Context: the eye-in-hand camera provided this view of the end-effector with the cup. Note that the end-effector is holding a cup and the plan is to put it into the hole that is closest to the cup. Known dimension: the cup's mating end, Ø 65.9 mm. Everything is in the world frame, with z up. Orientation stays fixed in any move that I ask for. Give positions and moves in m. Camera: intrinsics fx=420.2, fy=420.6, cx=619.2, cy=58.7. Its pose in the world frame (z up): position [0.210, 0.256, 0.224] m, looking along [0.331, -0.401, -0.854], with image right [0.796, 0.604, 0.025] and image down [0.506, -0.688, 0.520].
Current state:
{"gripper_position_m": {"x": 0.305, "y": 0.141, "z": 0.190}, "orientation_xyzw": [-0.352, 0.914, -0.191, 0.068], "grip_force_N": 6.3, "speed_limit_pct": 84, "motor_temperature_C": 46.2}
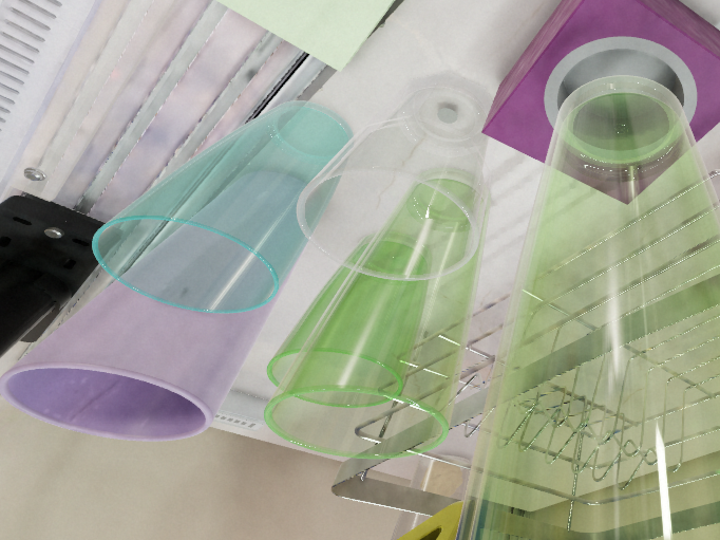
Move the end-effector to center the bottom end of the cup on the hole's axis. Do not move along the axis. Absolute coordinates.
{"x": 0.309, "y": 0.137, "z": 0.190}
